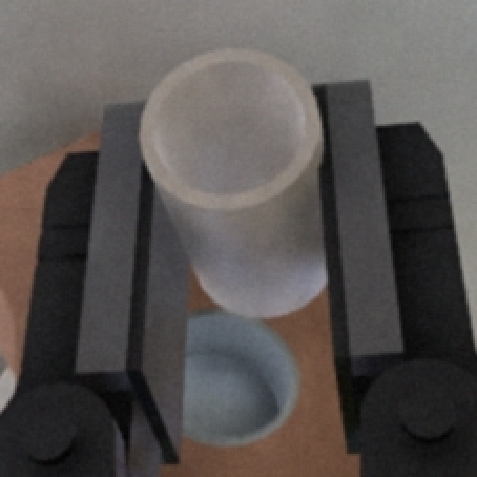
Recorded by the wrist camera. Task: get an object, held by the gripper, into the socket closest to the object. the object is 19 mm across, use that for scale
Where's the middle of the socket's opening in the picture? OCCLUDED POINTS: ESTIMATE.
(221, 374)
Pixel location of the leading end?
(264, 248)
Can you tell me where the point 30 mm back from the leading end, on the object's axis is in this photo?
(233, 143)
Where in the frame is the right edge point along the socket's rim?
(290, 390)
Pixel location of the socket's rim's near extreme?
(207, 436)
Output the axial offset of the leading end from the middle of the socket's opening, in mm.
26 mm
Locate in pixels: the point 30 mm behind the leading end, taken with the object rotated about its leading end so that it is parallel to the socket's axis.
(301, 85)
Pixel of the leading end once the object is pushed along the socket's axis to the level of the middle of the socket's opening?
(239, 354)
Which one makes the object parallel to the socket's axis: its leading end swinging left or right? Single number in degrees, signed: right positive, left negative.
-11.1
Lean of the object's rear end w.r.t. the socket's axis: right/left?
left
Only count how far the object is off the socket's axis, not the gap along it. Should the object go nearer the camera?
Yes
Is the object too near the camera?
No
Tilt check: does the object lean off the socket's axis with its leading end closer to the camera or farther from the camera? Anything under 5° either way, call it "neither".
farther
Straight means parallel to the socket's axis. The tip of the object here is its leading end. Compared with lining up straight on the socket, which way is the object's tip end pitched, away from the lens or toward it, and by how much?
Away from the lens, 18.0°
